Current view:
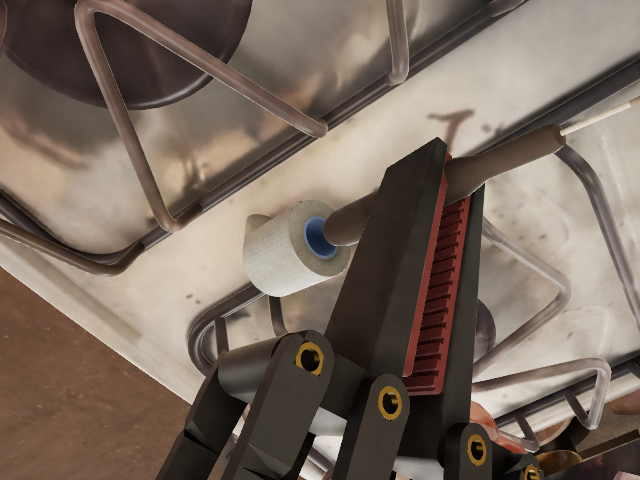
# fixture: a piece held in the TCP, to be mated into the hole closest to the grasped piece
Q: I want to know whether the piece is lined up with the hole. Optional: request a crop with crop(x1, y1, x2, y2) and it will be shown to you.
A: crop(260, 160, 390, 290)
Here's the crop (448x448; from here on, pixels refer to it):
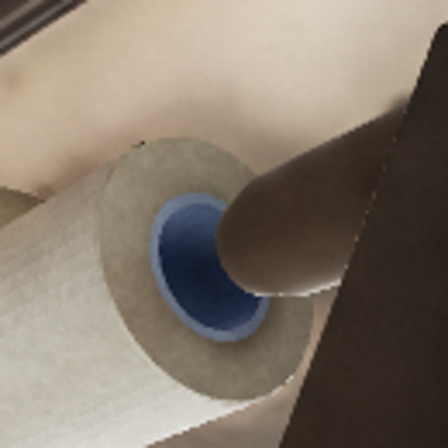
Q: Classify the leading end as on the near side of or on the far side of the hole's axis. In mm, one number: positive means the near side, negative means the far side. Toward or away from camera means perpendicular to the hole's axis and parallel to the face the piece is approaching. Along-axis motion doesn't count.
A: 2.5
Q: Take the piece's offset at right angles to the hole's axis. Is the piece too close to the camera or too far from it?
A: Too close
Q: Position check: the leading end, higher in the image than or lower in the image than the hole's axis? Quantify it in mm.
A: 0.3 mm lower
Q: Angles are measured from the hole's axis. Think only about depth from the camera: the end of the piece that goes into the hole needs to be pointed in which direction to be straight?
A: Toward the camera
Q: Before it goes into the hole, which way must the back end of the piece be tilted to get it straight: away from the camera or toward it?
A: The back end must be tilted 8° away from the camera.
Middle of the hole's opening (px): (211, 266)
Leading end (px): (252, 248)
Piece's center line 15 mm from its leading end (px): (330, 214)
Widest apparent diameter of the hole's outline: 135 px
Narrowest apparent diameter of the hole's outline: 95 px
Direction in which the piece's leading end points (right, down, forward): [-0.56, 0.24, 0.80]
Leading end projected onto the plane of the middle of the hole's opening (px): (199, 274)
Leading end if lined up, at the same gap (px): (264, 240)
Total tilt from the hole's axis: 8°
